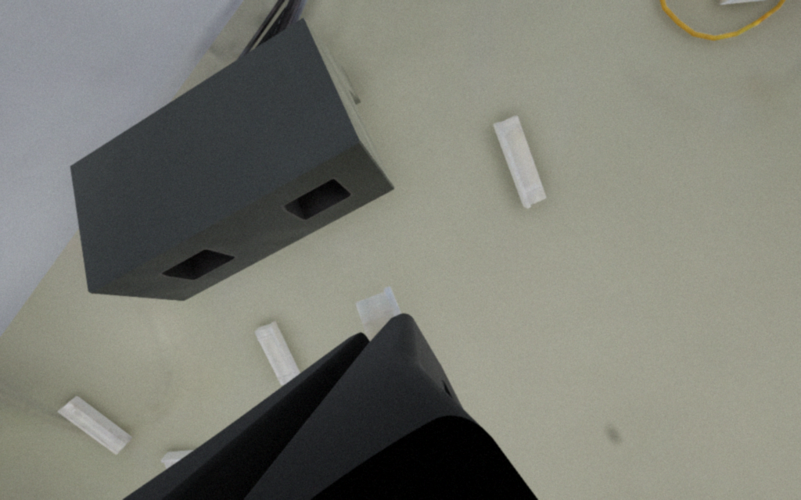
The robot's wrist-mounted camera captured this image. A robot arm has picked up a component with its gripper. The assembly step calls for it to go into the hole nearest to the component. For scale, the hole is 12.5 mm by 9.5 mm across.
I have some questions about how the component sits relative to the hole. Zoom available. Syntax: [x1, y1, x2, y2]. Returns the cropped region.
[250, 130, 450, 330]
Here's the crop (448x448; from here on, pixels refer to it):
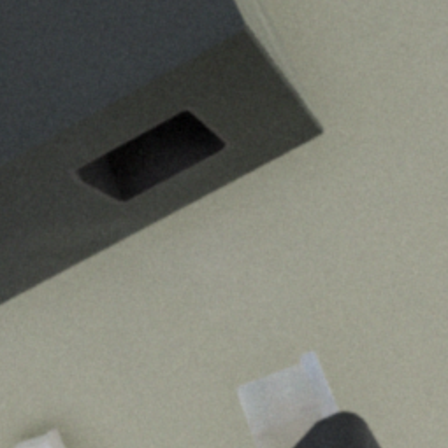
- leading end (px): [274, 371]
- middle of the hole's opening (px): [152, 159]
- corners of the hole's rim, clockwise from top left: [69, 173], [187, 108], [228, 146], [122, 203]
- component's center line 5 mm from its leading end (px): [294, 421]
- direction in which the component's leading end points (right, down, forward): [-0.38, -0.87, 0.33]
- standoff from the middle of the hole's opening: 23 mm
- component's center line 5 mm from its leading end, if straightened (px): [295, 421]
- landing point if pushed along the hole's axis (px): [191, 165]
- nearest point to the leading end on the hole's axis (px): [236, 376]
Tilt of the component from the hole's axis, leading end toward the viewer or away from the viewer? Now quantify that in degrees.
away, 2°
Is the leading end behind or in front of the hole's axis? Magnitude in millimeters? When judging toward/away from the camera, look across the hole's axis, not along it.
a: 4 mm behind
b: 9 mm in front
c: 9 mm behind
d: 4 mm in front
a
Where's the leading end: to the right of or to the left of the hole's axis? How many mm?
right, 3 mm
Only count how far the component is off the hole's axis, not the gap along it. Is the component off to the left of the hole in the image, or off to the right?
It's off to the right.
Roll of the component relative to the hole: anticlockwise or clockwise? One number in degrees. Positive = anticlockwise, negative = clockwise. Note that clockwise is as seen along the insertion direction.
-19
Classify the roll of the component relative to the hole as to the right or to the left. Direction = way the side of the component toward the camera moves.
right
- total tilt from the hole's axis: 2°
